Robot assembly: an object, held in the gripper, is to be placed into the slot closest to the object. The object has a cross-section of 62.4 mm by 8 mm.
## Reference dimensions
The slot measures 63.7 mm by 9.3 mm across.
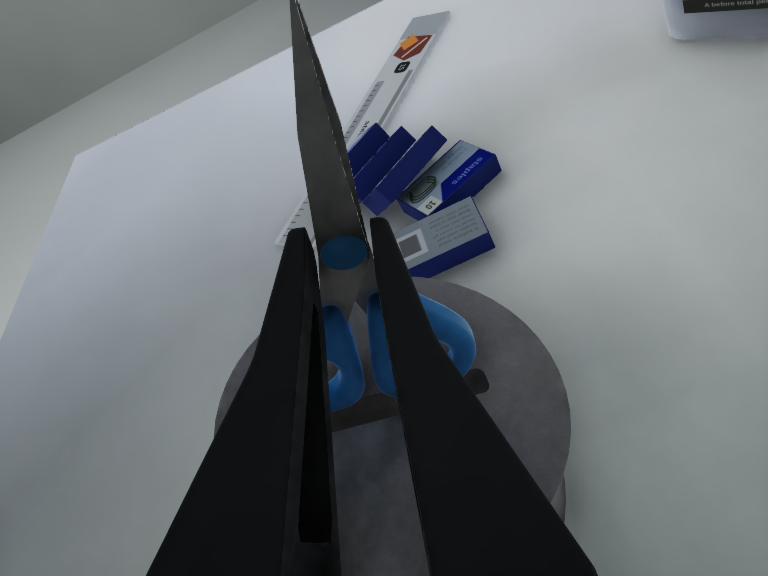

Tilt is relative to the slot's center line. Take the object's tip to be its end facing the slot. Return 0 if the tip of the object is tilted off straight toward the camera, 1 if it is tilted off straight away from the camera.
1
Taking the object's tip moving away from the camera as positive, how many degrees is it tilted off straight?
7°
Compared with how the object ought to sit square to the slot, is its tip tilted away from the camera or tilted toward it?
Away from the camera
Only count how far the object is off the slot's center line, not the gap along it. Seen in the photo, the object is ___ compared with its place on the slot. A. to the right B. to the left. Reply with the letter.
B
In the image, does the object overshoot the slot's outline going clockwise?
Yes.
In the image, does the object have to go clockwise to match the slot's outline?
No.
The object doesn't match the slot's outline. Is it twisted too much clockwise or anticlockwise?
clockwise
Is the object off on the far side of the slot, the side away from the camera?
Yes
